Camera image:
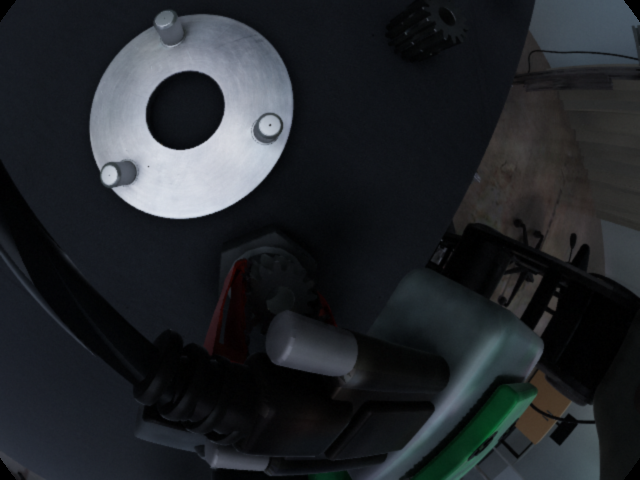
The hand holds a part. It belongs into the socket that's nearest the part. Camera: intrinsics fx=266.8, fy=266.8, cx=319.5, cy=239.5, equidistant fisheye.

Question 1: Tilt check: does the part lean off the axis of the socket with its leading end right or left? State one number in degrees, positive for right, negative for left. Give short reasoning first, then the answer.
Leading end at (266, 288)
20 mm back along its center line: (277, 297)
If it were straight, that would be at (271, 304)
The difference has a component of 7.8 px right
At about 1.85 px/mm, that's 7.8 / 1.85 = 4.2 mm
Its back end leans asin(4.2 / 20) = 12° that way, so its leading end points left
Answer: -12
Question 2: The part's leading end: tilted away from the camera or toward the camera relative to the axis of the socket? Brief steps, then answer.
Leading end at (266, 288)
20 mm back along its center line: (277, 297)
If it were straight, that would be at (271, 304)
The difference has a component of 4.2 px toward the camera
At about 1.6 px/mm, that's 4.2 / 1.6 = 2.6 mm
Its back end leans asin(2.6 / 20) = 7° that way, so its leading end points away from the camera
Answer: away
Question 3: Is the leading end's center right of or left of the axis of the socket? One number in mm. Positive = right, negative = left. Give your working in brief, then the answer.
Leading end at (266, 288), socket at (266, 285)
Gap along the axis ≈ 8.8 mm
Pushed straight in, it lands at (265, 282)
Its miss has a component of 0.6 px left
Scale that way ≈ 1.56 px/mm
Offset = 0.6 / 1.56 = 0.4 mm
Answer: -0.4
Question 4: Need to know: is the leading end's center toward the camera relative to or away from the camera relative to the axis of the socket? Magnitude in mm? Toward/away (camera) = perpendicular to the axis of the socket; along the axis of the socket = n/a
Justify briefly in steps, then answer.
Leading end at (266, 288), socket at (266, 285)
Gap along the axis ≈ 8.8 mm
Pushed straight in, it lands at (265, 282)
Its miss has a component of 3.1 px toward the camera
Scale that way ≈ 1.41 px/mm
Offset = 3.1 / 1.41 = 2.2 mm
Answer: toward, 2.2 mm
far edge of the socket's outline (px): (274, 312)
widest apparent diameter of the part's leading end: 69 px
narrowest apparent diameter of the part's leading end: 64 px
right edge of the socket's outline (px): (299, 276)
